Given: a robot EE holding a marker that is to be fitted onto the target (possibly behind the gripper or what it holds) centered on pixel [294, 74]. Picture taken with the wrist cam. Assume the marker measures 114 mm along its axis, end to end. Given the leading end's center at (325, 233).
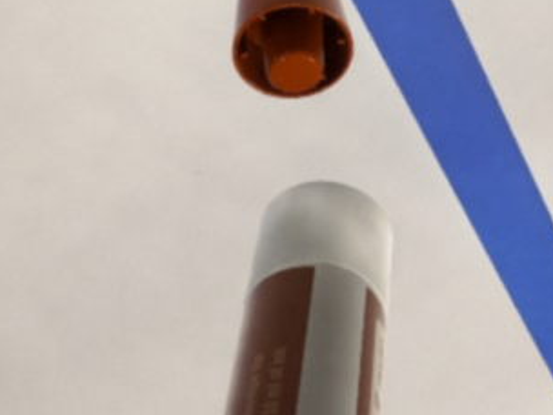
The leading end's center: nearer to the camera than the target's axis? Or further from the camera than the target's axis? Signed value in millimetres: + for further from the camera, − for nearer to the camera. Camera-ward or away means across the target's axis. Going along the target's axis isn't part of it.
-2.0
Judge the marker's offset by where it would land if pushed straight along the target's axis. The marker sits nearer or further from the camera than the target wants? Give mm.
Nearer, 2.0 mm.
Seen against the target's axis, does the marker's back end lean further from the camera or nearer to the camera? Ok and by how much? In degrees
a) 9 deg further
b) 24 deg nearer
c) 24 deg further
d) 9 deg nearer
d
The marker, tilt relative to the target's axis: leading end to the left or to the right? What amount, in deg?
right, 8 deg
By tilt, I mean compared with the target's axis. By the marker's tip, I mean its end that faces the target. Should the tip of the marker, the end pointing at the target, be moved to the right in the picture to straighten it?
No
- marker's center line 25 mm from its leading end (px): (308, 365)
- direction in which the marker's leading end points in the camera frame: [0.09, -0.58, 0.81]
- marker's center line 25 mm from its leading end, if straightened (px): (340, 387)
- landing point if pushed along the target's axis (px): (308, 62)
